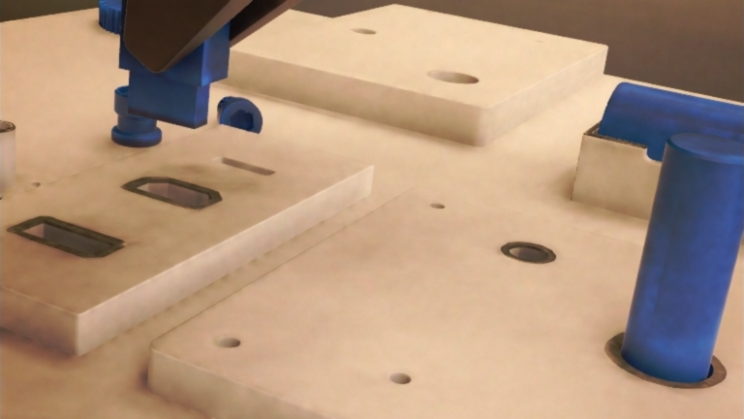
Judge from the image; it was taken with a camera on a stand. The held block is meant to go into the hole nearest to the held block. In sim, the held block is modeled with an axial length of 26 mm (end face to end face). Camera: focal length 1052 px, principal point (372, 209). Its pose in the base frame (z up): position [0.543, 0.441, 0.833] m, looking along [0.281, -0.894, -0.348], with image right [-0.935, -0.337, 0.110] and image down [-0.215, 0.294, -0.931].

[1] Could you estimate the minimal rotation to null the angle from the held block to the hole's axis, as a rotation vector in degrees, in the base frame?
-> [0, 1, 0]

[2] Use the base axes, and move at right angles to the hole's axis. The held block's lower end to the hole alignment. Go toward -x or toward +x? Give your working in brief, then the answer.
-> Move to the right ≈ 1.9 mm, along [-0.87, -0.48, 0.00]
Move away from the viewer ≈ 2.1 mm, along [0.48, -0.87, 0.00]
x: 1.9 × -0.87 + 2.1 × 0.48 = -0.6 mm
=> -x

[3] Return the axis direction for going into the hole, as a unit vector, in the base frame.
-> [0.00, 0.00, -1.00]

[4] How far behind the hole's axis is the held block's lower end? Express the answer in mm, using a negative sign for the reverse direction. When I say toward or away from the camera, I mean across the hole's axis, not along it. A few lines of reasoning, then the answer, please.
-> Leading end at (170, 117), hole at (175, 191)
Gap along the axis ≈ 18.6 mm
Pushed straight in, it lands at (167, 193)
Its miss has a component of 3.1 px toward the viewer
Scale that way ≈ 1.48 px/mm
Offset = 3.1 / 1.48 = 2.1 mm
=> -2.1

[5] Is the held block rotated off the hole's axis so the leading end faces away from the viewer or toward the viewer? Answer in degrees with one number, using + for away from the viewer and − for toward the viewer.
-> 0

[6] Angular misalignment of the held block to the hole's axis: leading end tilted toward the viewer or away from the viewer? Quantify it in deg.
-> 0°

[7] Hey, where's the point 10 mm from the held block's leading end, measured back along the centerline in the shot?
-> (173, 74)

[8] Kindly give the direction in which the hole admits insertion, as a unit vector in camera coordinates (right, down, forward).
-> [-0.11, 0.93, 0.35]

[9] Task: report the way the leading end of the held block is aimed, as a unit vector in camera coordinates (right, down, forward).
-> [-0.12, 0.93, 0.34]

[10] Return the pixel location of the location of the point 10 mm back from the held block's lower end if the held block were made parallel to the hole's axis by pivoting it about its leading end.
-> (172, 74)

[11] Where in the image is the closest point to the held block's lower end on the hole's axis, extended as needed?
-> (179, 115)
